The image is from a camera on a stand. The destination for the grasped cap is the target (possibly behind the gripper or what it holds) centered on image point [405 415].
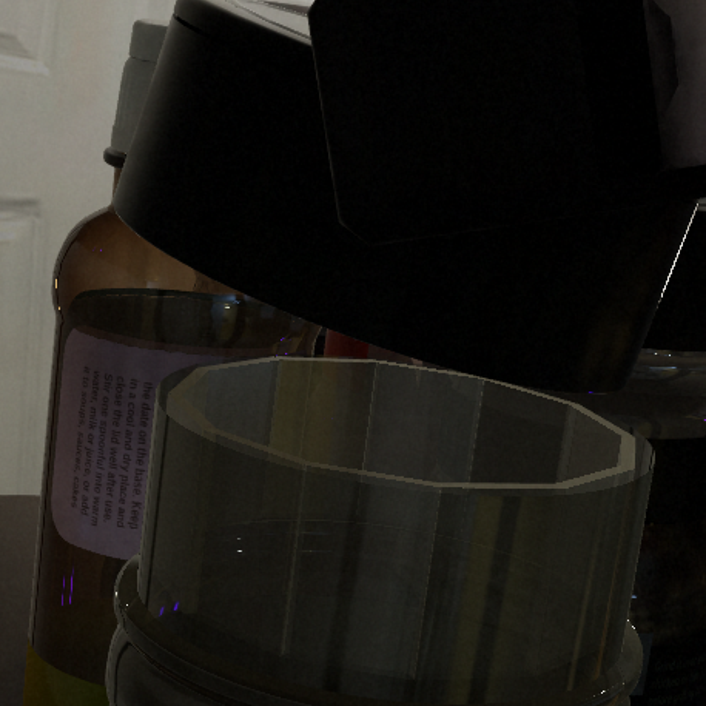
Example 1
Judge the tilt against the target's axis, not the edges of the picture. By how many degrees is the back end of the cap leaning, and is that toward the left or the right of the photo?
12°, toward the right.
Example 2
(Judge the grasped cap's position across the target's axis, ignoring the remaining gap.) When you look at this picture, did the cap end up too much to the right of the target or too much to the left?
left
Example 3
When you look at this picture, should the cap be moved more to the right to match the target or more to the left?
right
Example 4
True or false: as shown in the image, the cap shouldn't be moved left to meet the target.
True
